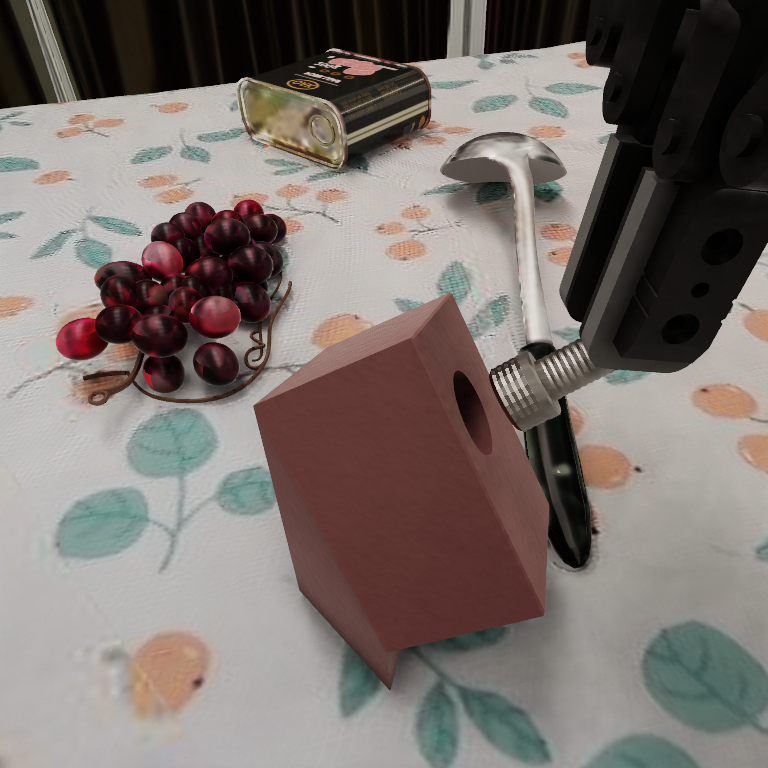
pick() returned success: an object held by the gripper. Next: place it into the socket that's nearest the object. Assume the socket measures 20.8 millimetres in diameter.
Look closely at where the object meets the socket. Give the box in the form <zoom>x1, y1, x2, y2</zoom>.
<zoom>440, 300, 660, 520</zoom>
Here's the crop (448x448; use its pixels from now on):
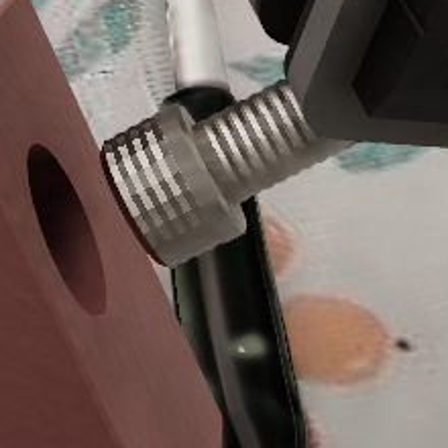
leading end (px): [131, 207]
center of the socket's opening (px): [68, 229]
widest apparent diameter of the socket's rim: 186 px
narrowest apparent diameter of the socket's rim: 48 px
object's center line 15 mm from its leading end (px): [255, 143]
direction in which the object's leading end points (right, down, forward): [-0.83, 0.46, 0.31]
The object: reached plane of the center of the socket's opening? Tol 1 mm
no
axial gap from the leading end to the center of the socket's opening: 8 mm
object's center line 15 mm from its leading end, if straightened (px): [262, 159]
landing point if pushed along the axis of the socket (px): [67, 231]
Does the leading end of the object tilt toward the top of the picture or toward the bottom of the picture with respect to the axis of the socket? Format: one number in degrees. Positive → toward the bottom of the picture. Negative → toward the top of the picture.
+7
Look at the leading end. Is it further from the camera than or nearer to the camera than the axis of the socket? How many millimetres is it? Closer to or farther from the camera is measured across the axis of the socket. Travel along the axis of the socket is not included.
nearer, 1 mm
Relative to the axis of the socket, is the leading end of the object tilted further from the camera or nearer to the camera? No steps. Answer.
nearer
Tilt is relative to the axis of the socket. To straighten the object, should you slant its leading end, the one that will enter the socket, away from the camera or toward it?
away
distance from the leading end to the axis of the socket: 1 mm
